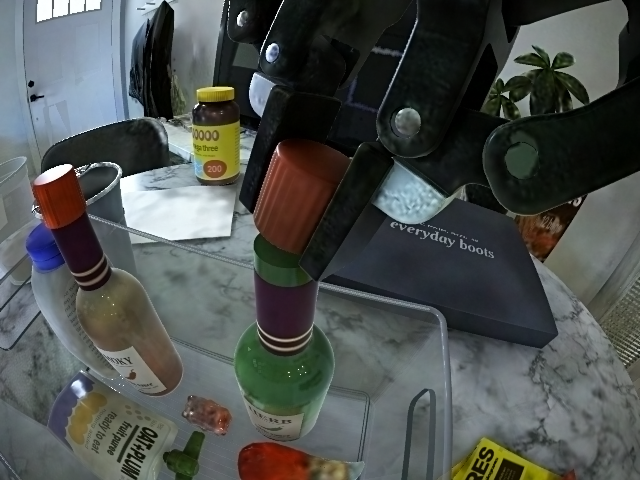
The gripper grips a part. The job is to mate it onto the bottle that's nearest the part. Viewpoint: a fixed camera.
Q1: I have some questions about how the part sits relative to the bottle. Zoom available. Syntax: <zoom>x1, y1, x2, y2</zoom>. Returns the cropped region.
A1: <zoom>190, 140, 360, 310</zoom>
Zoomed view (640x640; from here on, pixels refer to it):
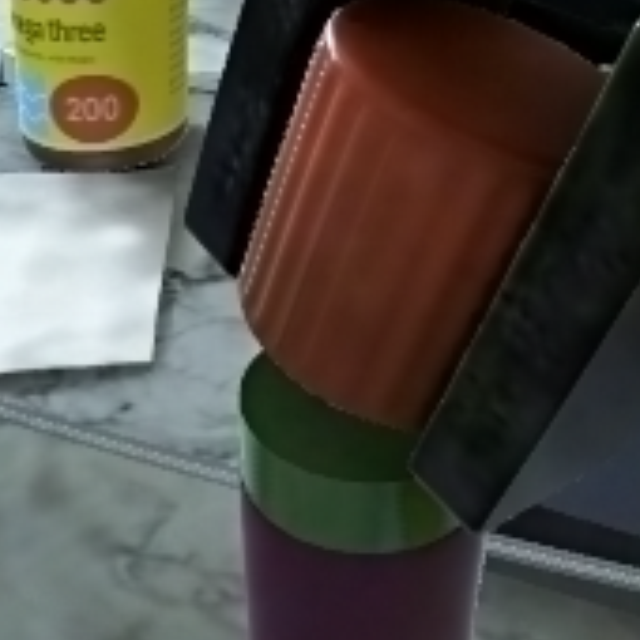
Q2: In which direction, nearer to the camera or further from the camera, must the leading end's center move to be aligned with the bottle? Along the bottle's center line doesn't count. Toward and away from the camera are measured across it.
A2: Nearer
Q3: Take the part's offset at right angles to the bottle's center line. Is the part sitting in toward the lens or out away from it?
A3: out
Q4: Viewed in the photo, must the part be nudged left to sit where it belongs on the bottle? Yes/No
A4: Yes
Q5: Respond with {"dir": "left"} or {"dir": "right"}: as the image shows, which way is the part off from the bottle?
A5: {"dir": "right"}
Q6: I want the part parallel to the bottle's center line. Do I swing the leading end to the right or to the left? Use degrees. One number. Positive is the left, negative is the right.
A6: -16
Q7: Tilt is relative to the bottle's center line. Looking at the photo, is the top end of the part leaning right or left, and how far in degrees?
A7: Right, 16°
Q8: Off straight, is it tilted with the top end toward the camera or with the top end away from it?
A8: Top toward
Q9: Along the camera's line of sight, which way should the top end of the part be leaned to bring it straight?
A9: Away from the camera
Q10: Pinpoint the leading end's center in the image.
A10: (391, 319)
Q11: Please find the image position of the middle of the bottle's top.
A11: (369, 391)
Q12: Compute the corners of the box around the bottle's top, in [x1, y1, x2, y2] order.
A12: [238, 316, 499, 482]
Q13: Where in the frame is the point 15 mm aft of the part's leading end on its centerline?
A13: (464, 156)
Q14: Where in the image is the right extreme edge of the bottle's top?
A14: (500, 399)
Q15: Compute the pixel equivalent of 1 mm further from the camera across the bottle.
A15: 8.1
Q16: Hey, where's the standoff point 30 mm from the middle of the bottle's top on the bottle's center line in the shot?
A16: (393, 24)
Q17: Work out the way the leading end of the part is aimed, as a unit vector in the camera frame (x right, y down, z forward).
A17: [-0.38, 0.71, 0.59]
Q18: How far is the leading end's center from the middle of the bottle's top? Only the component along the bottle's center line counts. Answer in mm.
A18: 6.4 mm
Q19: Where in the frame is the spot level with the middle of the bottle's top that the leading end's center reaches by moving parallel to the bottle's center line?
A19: (386, 385)
